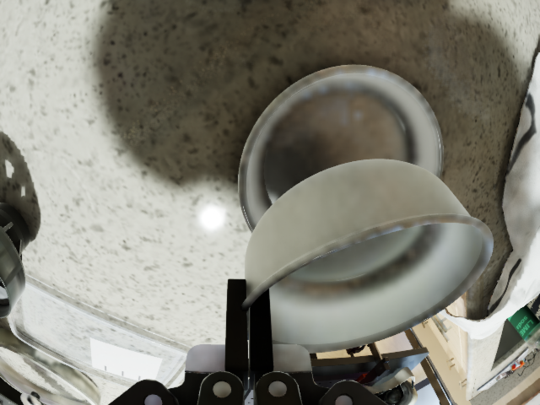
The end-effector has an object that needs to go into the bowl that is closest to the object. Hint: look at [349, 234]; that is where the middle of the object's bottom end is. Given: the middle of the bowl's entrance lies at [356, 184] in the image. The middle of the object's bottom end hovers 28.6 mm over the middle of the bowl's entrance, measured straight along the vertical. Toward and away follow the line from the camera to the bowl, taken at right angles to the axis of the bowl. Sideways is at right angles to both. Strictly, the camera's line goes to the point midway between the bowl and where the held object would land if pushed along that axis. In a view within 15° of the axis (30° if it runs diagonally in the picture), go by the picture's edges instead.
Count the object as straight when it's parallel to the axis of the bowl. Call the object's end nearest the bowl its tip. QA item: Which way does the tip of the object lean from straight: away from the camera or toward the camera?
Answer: The tip leans 11° toward the camera.

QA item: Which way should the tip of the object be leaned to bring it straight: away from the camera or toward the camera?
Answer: The tip should be leaned 11° away from the camera.

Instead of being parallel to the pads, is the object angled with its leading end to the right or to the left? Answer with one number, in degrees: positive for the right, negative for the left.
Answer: -3

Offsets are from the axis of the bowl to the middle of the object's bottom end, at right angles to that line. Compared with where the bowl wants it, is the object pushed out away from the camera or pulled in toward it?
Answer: Pushed out
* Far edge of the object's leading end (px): [381, 265]
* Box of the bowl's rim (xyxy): [245, 71, 440, 269]
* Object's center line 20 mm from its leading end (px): [360, 267]
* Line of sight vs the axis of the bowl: 34 deg
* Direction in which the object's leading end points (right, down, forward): [-0.09, -0.68, 0.73]
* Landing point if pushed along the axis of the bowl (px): [331, 207]
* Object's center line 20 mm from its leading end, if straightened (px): [365, 259]
